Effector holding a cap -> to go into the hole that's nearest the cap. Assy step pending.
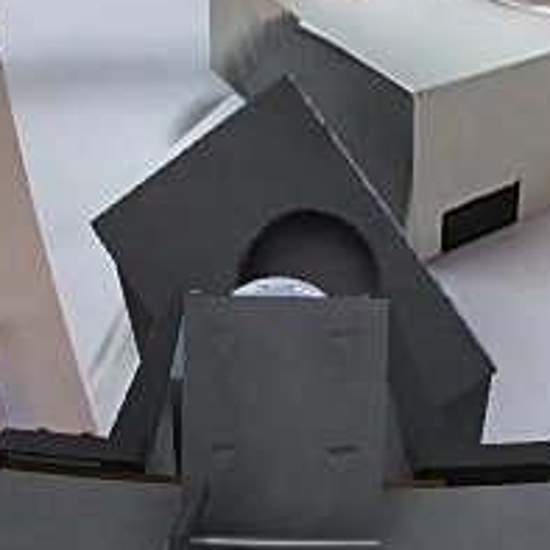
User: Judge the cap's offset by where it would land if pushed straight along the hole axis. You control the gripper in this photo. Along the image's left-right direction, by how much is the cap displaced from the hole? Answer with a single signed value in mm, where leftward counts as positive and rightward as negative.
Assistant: +5 mm
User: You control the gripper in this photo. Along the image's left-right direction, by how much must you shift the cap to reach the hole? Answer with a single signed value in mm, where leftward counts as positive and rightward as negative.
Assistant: -5 mm
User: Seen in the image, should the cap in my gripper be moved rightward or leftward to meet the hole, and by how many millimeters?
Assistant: Rightward, 5 mm
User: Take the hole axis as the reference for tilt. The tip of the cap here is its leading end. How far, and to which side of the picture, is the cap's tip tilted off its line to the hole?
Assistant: 11° to the left
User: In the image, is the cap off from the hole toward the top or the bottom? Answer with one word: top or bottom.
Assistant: bottom
